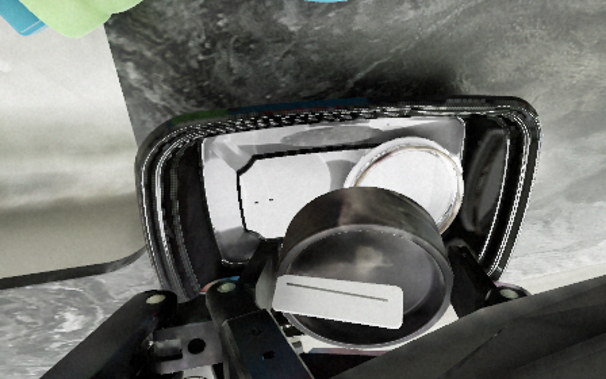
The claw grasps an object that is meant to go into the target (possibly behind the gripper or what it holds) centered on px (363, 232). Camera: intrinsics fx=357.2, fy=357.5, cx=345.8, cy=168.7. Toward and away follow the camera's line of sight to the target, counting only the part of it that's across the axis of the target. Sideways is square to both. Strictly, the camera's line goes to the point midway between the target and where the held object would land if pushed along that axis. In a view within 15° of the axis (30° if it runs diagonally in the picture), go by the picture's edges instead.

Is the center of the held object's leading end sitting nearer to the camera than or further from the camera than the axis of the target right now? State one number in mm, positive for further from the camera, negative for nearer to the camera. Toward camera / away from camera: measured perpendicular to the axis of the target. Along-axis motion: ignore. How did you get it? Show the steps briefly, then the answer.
Leading end at [362, 251], target at [363, 232]
Gap along the axis ≈ 31.6 mm
Pushed straight in, it lands at [345, 215]
Its miss has a component of 23.0 px nearer to the camera
Scale that way ≈ 1.39 px/mm
Offset = 23.0 / 1.39 = 16.5 mm
=> -16.5
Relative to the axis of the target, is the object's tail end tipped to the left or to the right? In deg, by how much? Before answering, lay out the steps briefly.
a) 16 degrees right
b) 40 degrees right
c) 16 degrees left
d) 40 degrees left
Leading end at [362, 251]
50 mm back along its center line: [364, 348]
If it were straight, that would be at [402, 339]
The difference has a component of 37.7 px to the left
At about 2.79 px/mm, that's 37.7 / 2.79 = 13.5 mm
Its tail end leans asin(13.5 / 50) = 16° that way, so its leading end points to the right
=> c
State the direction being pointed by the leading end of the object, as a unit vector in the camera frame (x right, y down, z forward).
[0.02, -0.50, 0.87]
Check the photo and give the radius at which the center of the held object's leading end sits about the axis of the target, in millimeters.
17.2 mm
